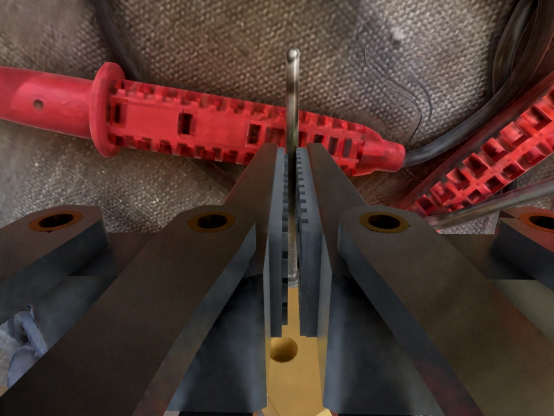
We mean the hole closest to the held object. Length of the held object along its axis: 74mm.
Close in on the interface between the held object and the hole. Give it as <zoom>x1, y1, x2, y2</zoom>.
<zoom>160, 136, 440, 416</zoom>
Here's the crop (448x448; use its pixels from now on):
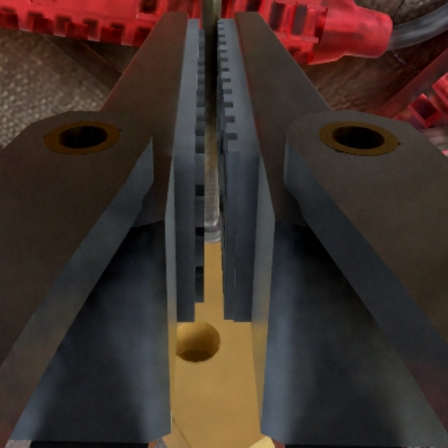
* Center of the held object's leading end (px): [209, 237]
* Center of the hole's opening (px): [195, 340]
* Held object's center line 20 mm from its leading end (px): [210, 154]
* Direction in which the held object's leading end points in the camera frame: [0.01, 0.93, 0.38]
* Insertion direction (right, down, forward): [-0.01, 0.87, 0.49]
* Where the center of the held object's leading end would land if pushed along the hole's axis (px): [204, 354]
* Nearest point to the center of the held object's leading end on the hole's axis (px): [198, 225]

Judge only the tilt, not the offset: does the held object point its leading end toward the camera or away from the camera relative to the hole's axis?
Toward

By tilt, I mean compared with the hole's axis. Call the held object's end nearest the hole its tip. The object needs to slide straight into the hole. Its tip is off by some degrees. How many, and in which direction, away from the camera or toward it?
7 degrees, toward the camera.

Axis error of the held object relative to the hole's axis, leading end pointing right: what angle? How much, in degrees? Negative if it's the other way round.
1

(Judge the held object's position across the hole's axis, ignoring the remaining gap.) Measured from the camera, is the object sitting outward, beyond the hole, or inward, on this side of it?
Inward

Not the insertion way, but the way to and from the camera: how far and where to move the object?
3.8 mm farther from the camera
